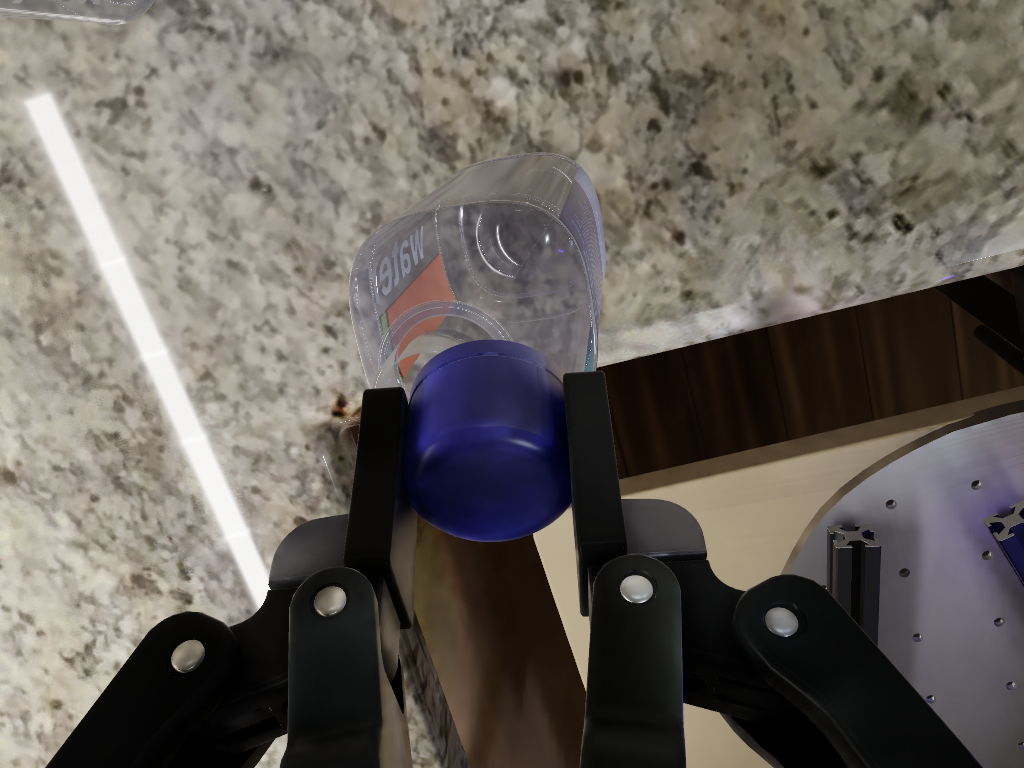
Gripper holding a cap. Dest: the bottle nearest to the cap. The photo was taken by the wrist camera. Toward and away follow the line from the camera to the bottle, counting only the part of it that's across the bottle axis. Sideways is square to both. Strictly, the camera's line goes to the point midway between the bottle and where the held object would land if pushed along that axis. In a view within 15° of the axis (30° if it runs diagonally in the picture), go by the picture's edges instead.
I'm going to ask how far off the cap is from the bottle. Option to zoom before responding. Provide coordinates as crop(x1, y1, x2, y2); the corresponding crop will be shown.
crop(320, 90, 820, 590)
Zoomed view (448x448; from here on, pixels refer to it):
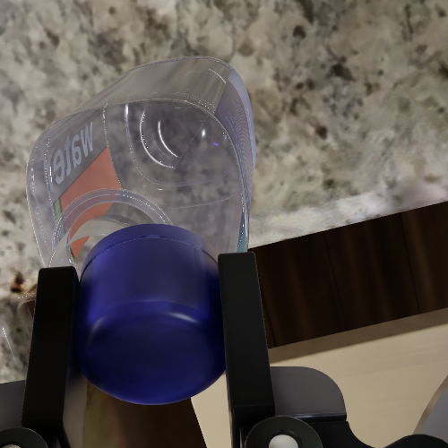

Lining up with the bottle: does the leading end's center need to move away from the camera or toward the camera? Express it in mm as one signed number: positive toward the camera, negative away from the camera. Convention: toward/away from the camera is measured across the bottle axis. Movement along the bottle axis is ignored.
-11

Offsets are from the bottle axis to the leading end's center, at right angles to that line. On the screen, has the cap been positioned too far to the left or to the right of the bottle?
It has been positioned too far to the right.

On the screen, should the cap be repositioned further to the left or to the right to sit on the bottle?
It should be repositioned further to the left.

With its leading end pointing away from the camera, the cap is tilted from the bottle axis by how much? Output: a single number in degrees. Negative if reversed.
-15

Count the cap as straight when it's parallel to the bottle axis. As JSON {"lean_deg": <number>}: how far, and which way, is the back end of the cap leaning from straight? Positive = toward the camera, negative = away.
{"lean_deg": -15}
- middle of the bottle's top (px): [99, 279]
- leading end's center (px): [153, 279]
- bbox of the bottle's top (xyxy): [46, 228, 153, 329]
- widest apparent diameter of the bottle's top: 109 px
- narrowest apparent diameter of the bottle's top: 97 px
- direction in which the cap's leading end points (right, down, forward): [-0.02, -0.66, 0.75]
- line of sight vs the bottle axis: 26 deg
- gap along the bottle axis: 11 mm
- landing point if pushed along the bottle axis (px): [160, 260]
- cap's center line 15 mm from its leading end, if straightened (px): [141, 309]
